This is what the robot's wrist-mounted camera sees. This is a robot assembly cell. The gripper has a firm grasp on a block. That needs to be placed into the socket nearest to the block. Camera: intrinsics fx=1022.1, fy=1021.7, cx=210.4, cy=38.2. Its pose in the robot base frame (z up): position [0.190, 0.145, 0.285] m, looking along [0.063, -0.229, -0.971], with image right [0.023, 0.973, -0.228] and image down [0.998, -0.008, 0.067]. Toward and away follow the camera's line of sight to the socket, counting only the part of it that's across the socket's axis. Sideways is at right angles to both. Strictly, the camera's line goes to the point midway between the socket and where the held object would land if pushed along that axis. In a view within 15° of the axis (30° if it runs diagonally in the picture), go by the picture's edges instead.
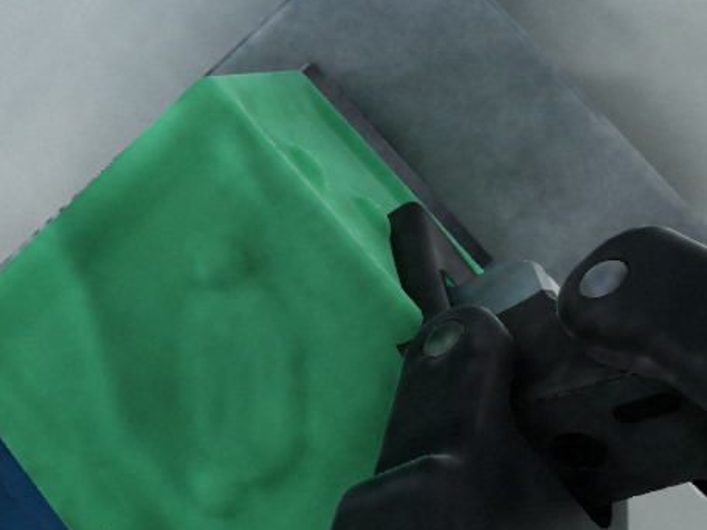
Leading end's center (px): (289, 285)
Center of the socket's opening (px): (300, 270)
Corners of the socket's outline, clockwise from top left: (98, 250), (311, 58), (523, 292), (290, 476)
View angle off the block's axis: 19°
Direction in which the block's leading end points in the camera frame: [0.30, 0.01, 0.95]
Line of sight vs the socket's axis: 18°
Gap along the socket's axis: 9 mm
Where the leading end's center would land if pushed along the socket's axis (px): (297, 271)
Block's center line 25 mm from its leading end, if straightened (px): (264, 336)

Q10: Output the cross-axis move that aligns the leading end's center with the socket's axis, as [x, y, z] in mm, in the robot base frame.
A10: [-0.1, 0.6, 0.0]

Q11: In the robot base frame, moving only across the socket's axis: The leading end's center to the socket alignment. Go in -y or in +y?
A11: +y

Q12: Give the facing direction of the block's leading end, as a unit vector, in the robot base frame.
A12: [0.07, 0.08, -0.99]

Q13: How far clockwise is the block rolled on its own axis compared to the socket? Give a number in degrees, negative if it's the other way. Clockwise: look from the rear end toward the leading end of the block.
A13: -1

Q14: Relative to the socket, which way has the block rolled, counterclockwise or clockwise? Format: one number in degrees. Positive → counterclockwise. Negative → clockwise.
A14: +1

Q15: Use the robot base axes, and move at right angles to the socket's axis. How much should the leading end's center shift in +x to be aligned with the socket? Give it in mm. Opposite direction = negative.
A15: 0

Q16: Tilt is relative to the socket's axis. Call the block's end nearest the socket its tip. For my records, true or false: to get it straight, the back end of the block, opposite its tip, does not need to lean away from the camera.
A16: False

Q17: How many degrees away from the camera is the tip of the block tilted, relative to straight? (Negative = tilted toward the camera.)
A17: 2°

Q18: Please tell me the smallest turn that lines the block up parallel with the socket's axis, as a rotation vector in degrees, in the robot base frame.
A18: [-4, 4, 0]

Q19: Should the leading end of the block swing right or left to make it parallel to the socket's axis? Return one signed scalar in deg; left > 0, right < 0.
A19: +6

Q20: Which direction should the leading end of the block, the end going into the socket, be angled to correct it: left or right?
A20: left
